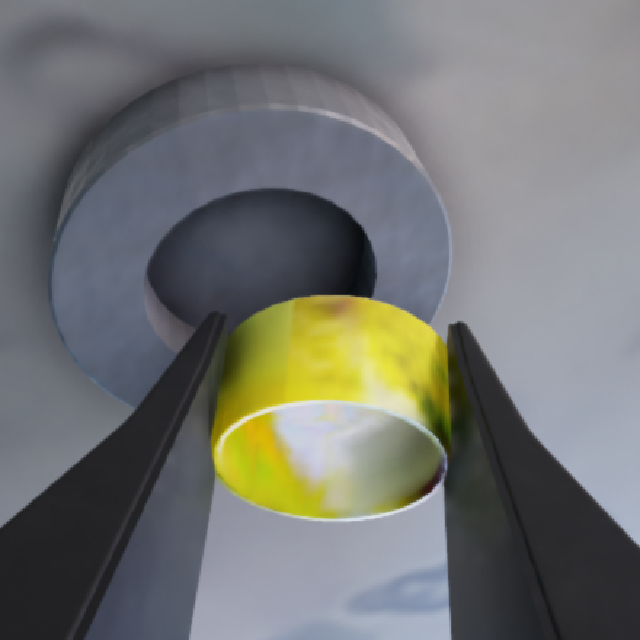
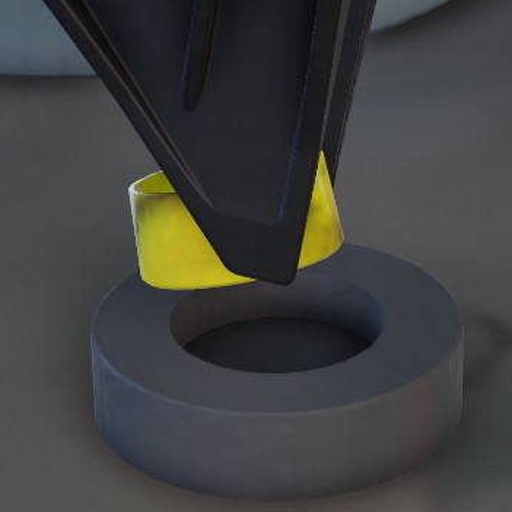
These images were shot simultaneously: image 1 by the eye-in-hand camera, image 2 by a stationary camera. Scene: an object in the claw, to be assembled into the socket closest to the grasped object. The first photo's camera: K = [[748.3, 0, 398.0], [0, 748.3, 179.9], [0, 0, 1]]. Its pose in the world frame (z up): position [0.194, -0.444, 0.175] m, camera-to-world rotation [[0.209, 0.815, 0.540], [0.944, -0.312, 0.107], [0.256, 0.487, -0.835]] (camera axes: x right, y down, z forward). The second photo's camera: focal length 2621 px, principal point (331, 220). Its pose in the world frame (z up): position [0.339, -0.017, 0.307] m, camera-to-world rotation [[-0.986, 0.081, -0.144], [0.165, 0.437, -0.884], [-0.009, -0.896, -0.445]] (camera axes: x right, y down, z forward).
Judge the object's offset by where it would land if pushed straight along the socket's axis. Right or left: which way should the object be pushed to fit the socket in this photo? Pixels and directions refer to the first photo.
It should be pushed to the left.
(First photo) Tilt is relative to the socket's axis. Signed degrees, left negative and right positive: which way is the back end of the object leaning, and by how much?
-15°
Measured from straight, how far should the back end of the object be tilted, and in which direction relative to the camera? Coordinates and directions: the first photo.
9°, toward the camera
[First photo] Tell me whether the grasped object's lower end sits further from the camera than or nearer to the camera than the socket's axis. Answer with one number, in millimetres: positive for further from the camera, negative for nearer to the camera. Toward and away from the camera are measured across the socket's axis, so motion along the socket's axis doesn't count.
6.2
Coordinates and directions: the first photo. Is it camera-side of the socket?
No.
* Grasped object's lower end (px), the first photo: (337, 366)
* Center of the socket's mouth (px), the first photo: (264, 287)
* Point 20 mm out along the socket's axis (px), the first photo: (278, 364)
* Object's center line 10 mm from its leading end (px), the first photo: (334, 419)
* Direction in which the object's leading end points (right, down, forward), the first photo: [0.00, -0.65, 0.76]
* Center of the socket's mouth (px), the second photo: (277, 319)
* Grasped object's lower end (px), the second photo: (243, 262)
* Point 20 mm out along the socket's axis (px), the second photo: (275, 227)
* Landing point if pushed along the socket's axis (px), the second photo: (245, 344)
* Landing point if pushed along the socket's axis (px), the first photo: (320, 301)
